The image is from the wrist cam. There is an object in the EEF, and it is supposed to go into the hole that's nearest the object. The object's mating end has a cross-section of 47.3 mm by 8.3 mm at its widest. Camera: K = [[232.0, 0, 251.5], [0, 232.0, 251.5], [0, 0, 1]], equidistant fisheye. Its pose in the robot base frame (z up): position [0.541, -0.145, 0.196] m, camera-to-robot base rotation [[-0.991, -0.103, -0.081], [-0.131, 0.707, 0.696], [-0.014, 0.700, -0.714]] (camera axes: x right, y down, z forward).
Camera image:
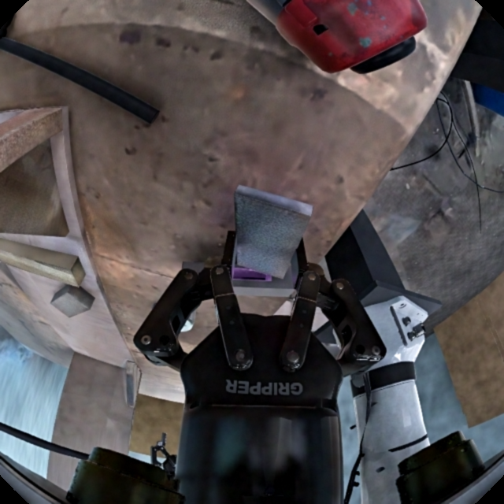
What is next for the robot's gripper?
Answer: Tilt the object's rear end 4° toward the camera, pivoting on its leading end. Roll it 15° counterclockwise, as seen from its rear end. Move the object 17 mm left and 4 mm toward the camera. Then guide it straight in.

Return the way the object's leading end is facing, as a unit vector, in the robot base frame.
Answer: [-0.08, 0.94, -0.34]

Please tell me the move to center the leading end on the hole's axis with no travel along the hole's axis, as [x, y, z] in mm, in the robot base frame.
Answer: [16.9, 2.8, 2.7]

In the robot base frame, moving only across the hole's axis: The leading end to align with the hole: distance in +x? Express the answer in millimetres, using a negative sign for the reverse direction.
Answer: +17

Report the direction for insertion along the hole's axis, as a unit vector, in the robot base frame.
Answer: [-0.09, 0.91, -0.41]
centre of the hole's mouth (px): (243, 274)
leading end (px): (261, 268)
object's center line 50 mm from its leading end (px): (266, 245)
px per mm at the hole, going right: 1.0
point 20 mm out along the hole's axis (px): (243, 268)
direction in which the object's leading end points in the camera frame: [-0.04, 0.43, 0.90]
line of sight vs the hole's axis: 16°

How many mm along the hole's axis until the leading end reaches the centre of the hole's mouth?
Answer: Hard to tell at this size: roughly 4 to 29 mm. A closer look would help.
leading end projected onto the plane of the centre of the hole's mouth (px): (260, 271)
